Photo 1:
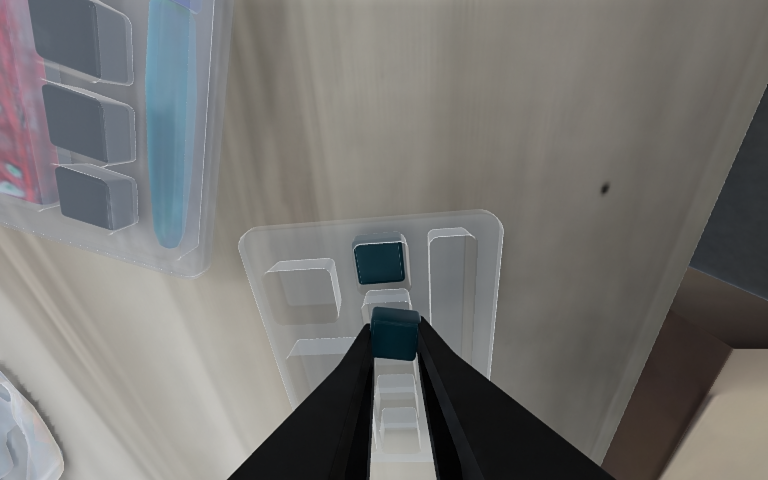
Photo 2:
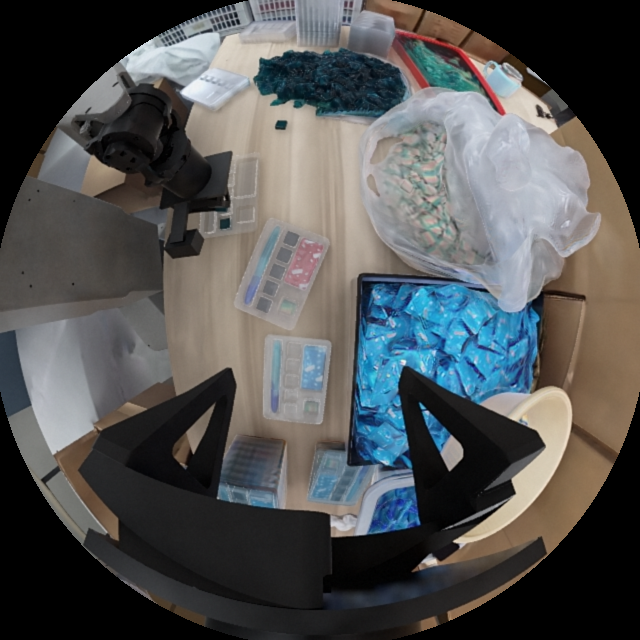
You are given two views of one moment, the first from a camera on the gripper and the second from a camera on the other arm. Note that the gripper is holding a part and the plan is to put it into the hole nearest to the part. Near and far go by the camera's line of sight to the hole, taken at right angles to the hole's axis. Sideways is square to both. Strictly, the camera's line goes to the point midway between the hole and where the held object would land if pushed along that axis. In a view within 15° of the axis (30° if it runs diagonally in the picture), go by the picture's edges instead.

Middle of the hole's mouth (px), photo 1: (388, 324)
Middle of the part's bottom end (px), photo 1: (393, 325)
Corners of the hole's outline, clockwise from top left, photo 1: (360, 304), (412, 301), (414, 343), (366, 345)
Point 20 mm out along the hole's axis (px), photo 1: (387, 362)
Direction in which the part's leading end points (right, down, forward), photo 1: [0.03, -0.34, 0.94]
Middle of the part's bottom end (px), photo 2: (223, 207)
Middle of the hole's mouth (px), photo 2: (224, 207)
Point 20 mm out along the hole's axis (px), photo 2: (220, 203)
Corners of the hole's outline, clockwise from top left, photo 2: (219, 202), (231, 200), (230, 212), (218, 214)
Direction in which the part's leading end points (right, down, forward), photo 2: [-0.01, -0.17, 0.98]
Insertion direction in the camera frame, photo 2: [-0.01, -0.13, 0.99]
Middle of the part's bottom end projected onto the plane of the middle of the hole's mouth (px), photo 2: (223, 207)
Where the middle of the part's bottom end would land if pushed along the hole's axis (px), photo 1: (393, 324)

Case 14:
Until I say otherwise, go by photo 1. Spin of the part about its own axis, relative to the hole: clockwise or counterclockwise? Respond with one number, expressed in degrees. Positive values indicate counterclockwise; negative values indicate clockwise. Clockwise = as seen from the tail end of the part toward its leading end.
-11

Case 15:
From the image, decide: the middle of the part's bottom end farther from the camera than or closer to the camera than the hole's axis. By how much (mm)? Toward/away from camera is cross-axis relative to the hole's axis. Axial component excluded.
Closer, 0.1 mm

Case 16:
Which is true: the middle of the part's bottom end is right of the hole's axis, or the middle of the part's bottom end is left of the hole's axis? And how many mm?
Right, 2.5 mm

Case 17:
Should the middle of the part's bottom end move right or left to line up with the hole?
Left

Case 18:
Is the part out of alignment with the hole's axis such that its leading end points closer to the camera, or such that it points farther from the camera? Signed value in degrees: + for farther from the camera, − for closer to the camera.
+2

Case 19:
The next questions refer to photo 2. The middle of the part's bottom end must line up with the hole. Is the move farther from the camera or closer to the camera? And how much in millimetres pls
Closer, 1.9 mm

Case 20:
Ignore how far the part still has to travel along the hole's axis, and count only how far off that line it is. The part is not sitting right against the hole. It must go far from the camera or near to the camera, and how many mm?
Near to the camera, by 1.9 mm.
